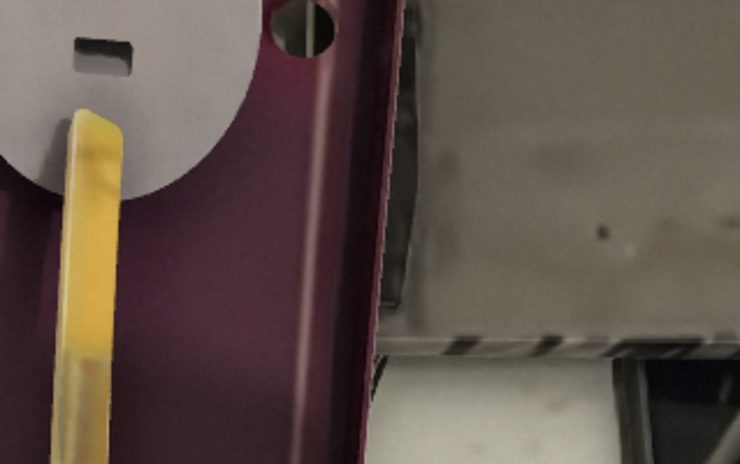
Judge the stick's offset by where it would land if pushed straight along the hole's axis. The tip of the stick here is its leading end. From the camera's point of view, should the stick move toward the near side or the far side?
Toward the near side.

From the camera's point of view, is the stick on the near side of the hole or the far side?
The far side.

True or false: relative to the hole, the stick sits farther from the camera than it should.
True

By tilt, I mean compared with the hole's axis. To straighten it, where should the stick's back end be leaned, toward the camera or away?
It should be leaned toward the camera.

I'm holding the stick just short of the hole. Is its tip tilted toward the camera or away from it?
Toward the camera.

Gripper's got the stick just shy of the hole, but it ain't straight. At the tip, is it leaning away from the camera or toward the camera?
Toward

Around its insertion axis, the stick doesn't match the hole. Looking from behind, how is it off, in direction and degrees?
Clockwise by 18°

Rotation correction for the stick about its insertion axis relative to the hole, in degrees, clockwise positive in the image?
-18

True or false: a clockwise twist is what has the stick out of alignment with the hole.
True
